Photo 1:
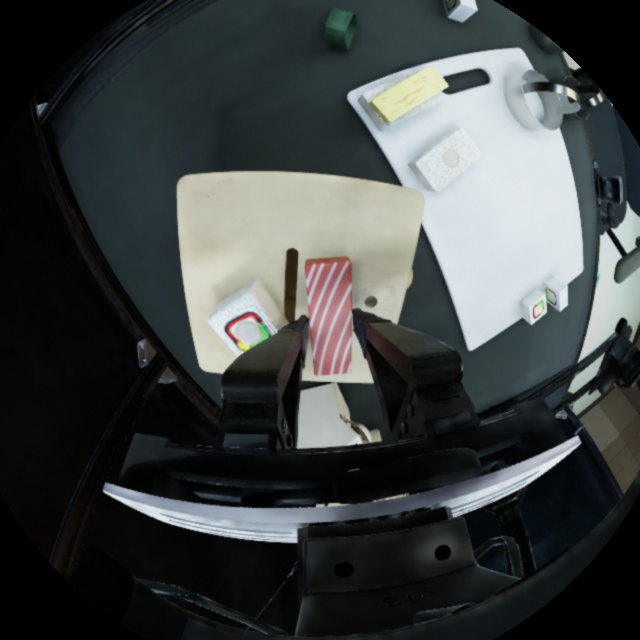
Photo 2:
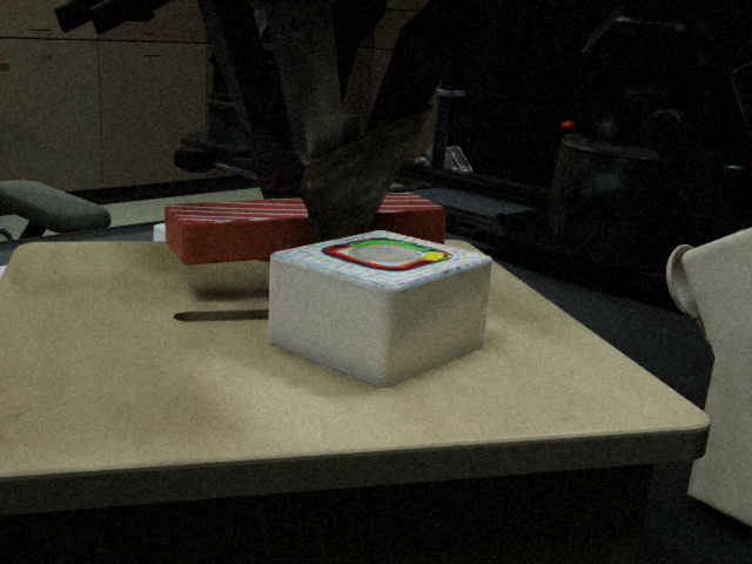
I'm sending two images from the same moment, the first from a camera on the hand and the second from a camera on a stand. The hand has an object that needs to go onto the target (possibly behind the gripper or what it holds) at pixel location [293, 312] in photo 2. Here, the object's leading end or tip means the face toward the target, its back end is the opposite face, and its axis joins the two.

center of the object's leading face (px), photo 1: (329, 316)
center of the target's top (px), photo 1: (291, 294)
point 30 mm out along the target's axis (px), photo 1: (286, 318)
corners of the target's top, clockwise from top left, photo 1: (175, 175), (428, 191), (379, 384), (200, 371)
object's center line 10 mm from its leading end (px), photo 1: (330, 325)
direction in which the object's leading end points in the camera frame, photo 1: [-0.03, -0.48, 0.87]
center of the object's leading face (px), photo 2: (307, 245)
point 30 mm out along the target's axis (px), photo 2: (298, 197)
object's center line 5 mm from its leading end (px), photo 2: (308, 227)
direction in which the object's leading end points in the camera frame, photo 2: [-0.03, 0.96, 0.29]
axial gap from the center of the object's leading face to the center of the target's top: 11.3 mm
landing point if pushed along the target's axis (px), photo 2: (306, 283)
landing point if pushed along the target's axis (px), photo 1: (328, 308)
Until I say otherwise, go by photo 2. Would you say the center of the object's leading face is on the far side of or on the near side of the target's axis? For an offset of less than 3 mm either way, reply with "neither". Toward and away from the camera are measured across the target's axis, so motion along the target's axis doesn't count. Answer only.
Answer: far side
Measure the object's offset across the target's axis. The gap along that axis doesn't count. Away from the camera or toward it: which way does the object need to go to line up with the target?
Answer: toward
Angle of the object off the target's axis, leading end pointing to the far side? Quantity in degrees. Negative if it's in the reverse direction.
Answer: 0
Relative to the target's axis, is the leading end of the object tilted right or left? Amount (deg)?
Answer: right, 1°
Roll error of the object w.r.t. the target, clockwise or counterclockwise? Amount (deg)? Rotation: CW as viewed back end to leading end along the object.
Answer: counterclockwise, 9°
